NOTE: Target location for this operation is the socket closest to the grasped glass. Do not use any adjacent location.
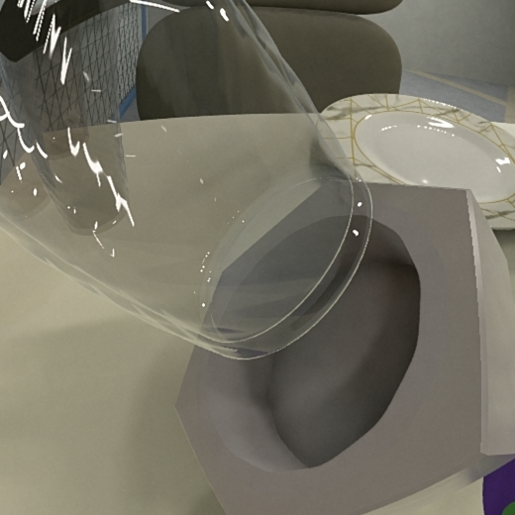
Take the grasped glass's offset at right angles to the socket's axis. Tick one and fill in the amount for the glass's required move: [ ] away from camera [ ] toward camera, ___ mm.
Toward camera, 12 mm
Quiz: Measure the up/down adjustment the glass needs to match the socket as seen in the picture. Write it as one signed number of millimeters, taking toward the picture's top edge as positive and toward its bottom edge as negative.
-13 mm
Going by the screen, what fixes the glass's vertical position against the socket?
Bring it lower
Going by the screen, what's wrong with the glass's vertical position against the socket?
It's high
